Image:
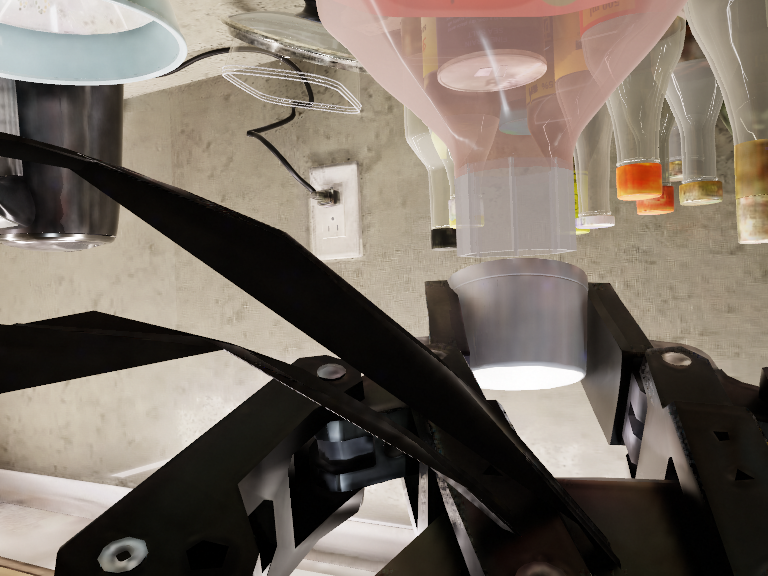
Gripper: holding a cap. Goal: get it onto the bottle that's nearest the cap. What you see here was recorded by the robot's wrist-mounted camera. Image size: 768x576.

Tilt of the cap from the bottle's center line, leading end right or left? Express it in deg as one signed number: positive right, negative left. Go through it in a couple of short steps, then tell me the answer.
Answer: Leading end at [515, 281]
20 mm back along its center line: [519, 364]
If it were straight, that would be at [519, 366]
The difference has a component of 0.3 px right
At about 4.37 px/mm, that's 0.3 / 4.37 = 0.1 mm
Its back end leans asin(0.1 / 20) = 0° that way
=> 0

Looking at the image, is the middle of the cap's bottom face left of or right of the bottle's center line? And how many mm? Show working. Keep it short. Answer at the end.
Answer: Leading end at [515, 281], bottle at [515, 253]
Gap along the axis ≈ 6.6 mm
Pushed straight on, it lands at [514, 254]
Its miss has a component of 0.9 px left
Scale that way ≈ 4.31 px/mm
Offset = 0.9 / 4.31 = 0.2 mm
=> left, 0.2 mm

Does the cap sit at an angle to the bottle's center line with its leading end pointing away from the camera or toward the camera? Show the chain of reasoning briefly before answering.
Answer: If it were straight, the cap would be seen about 89° from end-on
It's seen about 71° from end-on
Its back end leans 89 - 71 = 18° toward the camera, so its leading end points away from the camera
=> away
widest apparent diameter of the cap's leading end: 141 px
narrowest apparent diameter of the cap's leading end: 45 px
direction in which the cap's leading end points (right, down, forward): [0.02, -0.95, 0.32]
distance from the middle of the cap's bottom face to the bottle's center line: 2.4 mm
